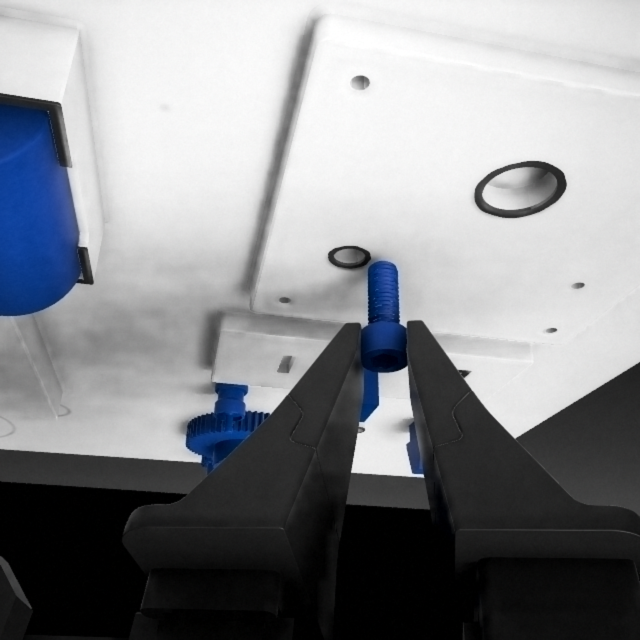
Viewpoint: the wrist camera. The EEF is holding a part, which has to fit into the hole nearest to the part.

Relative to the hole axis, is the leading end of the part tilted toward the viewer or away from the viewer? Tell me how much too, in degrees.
6° away
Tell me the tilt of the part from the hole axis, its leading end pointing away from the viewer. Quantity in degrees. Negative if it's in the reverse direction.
6
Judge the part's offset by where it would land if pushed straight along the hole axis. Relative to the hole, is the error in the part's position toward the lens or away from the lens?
Toward the lens
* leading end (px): [382, 270]
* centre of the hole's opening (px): [349, 257]
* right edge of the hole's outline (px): [365, 256]
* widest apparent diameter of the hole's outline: 32 px
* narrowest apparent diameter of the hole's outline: 17 px
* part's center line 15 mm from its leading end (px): [383, 316]
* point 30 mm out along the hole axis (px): [350, 357]
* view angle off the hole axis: 58°
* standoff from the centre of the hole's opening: 4.8 mm
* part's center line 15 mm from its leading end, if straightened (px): [384, 319]
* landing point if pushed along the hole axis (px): [382, 254]
